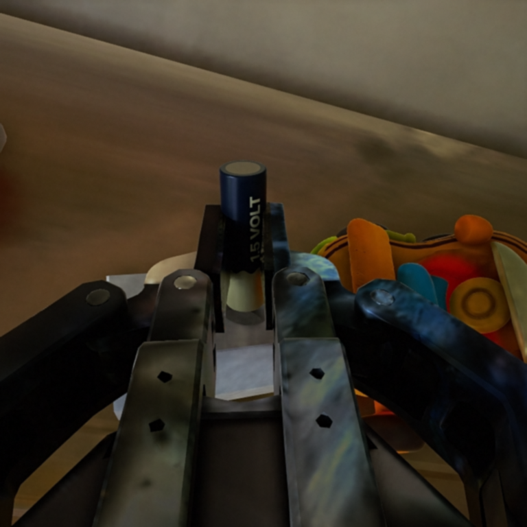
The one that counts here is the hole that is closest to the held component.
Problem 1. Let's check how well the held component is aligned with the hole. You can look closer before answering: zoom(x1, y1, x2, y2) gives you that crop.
zoom(130, 160, 370, 400)
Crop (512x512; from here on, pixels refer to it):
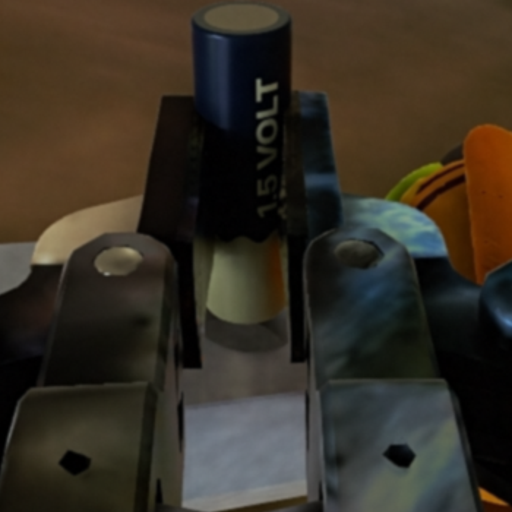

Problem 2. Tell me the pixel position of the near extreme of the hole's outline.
(237, 351)

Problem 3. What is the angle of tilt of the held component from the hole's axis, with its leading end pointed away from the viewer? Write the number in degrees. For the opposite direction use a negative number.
-3

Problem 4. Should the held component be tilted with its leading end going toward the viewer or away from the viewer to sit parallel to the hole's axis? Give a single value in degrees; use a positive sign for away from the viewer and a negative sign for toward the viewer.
3

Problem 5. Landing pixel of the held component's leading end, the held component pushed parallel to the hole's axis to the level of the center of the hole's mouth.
(244, 313)

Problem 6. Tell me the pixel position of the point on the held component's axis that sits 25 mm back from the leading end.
(244, 176)

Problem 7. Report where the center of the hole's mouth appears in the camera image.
(245, 311)

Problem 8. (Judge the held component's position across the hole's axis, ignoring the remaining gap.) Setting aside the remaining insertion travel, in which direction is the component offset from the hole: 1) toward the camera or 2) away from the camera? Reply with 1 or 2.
1

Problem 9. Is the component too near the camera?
Yes

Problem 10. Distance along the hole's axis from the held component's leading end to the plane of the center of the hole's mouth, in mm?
2.2 mm

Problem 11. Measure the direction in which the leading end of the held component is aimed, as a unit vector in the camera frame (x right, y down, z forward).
[-0.01, 0.84, 0.55]

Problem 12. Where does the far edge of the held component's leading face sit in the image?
(252, 279)

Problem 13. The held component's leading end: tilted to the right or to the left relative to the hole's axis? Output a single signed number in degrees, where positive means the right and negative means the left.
10

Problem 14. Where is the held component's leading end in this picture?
(246, 304)

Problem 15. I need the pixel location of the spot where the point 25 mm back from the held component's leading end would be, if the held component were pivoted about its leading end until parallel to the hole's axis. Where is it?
(272, 184)

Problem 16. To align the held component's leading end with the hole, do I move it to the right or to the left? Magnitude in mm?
0.0 mm
